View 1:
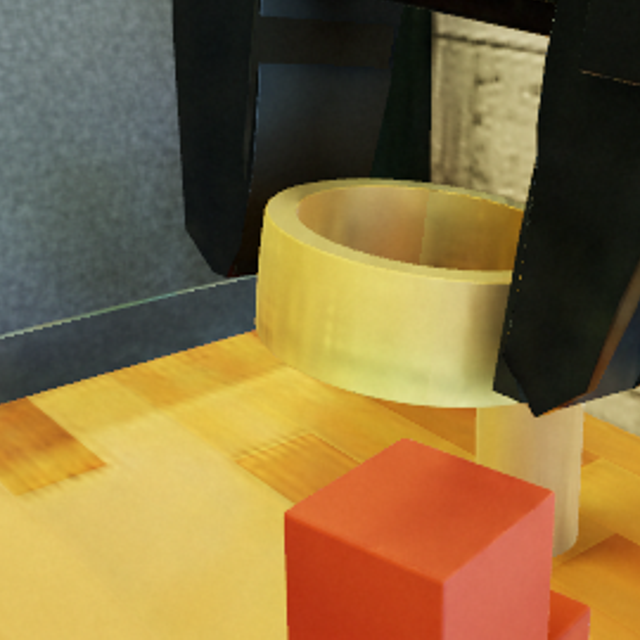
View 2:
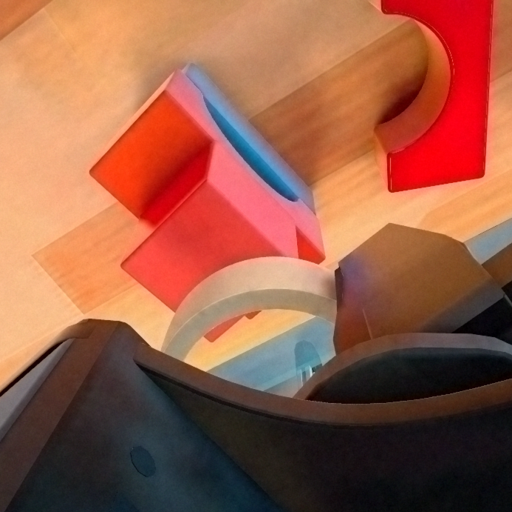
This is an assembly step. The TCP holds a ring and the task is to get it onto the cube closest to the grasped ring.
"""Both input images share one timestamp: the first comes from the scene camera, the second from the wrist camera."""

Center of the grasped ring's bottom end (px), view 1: [419, 336]
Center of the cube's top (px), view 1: [421, 499]
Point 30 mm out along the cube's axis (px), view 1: [421, 310]
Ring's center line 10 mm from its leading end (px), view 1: [429, 261]
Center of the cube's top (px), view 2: [209, 269]
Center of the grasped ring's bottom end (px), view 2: [274, 361]
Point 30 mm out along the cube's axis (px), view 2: [198, 343]
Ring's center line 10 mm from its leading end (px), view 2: [275, 388]
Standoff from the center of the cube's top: 32.3 mm
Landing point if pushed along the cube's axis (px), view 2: [271, 279]
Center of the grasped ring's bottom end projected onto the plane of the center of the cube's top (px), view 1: [420, 554]
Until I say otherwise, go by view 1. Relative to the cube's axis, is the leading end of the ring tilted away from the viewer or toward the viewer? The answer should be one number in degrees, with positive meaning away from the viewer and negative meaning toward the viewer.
-1.2
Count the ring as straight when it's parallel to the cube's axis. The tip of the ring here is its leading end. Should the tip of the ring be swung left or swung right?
It should be swung right.
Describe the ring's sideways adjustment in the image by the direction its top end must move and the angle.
Left, 7.6°
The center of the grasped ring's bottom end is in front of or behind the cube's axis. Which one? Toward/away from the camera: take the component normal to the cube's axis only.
In front
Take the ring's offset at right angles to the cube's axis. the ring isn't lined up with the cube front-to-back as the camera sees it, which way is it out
forward, toward the camera
